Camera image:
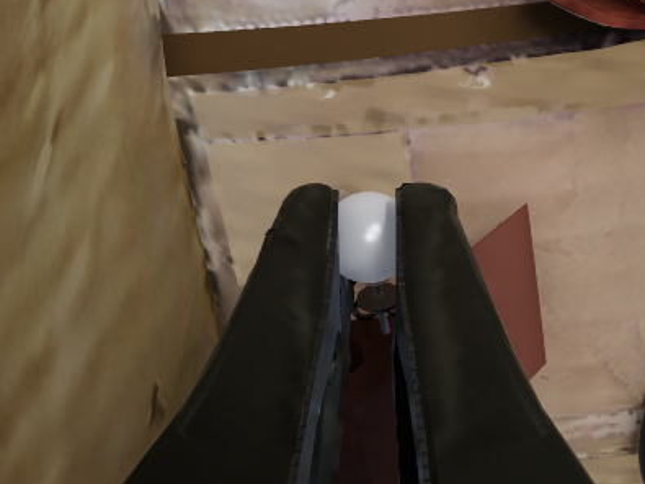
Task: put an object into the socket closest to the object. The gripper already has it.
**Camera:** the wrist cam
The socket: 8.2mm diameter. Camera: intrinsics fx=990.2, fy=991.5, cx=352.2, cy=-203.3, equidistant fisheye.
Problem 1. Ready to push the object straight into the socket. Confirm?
Not yet. Swing the object's tail end 6 degrees away from the camera, pivoting on its leading end. Shift the object 6.6 mm left and 2.3 mm away from the camera. Then push it straight in.
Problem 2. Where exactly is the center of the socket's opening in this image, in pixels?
(328, 358)
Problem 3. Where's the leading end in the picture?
(385, 333)
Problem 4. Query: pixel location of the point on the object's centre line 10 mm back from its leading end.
(373, 263)
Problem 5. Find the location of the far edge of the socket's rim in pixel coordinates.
(325, 337)
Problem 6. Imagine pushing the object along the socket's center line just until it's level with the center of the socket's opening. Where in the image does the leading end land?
(391, 357)
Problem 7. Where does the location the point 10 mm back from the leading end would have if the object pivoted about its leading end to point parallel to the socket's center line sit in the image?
(370, 258)
